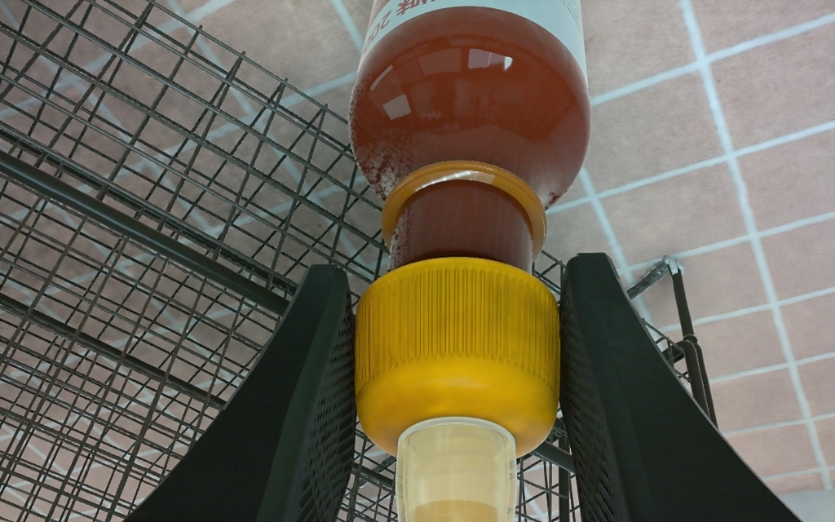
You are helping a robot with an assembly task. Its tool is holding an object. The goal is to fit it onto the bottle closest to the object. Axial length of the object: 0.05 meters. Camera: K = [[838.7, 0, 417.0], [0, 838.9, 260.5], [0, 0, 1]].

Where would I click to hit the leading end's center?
(457, 316)
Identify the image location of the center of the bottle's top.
(456, 302)
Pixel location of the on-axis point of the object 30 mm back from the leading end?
(458, 497)
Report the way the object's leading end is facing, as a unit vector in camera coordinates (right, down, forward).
[0.02, -0.80, 0.60]
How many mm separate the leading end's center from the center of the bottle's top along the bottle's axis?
5 mm
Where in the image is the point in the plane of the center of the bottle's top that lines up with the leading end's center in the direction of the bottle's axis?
(458, 294)
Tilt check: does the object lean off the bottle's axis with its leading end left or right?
left
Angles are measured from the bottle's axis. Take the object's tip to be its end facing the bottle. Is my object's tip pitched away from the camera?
No.
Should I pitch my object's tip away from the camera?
Yes.
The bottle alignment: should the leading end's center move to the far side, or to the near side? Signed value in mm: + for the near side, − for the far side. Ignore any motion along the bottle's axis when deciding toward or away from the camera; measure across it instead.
-2
